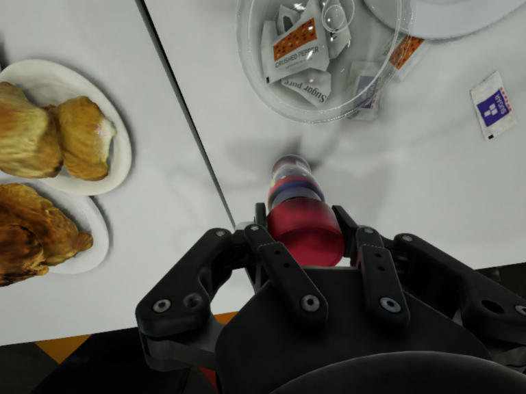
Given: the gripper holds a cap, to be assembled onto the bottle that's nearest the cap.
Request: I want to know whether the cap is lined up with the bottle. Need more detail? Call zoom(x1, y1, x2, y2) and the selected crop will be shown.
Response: zoom(250, 160, 370, 280)
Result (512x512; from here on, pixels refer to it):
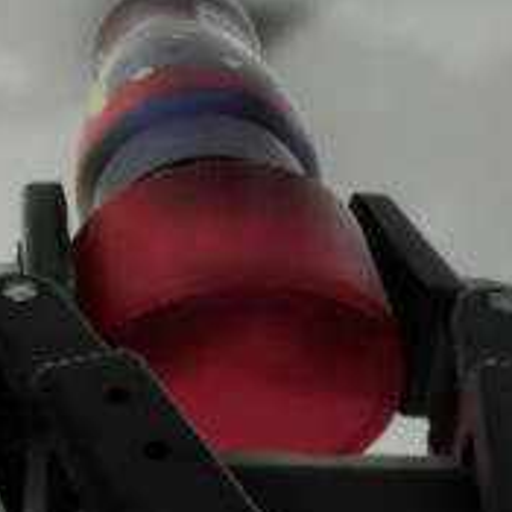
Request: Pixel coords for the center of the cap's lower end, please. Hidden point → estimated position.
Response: (210, 278)
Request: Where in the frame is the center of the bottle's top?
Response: (208, 261)
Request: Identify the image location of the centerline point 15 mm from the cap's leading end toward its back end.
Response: (221, 344)
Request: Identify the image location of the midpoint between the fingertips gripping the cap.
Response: (202, 228)
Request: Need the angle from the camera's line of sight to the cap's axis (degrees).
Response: 44
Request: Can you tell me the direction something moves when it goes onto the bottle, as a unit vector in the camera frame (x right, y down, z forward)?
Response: [0.05, -0.43, 0.90]
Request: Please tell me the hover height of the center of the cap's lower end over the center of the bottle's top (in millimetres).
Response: 6.1
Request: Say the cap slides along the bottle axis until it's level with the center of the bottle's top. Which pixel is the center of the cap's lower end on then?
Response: (207, 259)
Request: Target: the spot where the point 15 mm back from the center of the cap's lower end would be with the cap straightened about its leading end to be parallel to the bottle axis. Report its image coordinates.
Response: (219, 330)
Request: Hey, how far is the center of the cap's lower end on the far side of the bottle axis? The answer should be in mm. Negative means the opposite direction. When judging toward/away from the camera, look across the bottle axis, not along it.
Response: -0.4
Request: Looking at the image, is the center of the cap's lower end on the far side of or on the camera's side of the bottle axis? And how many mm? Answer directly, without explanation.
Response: 0.4 mm to the camera's side
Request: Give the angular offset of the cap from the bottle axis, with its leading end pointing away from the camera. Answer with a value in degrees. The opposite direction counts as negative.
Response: -11
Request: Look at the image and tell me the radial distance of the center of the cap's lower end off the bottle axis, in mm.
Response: 0.4
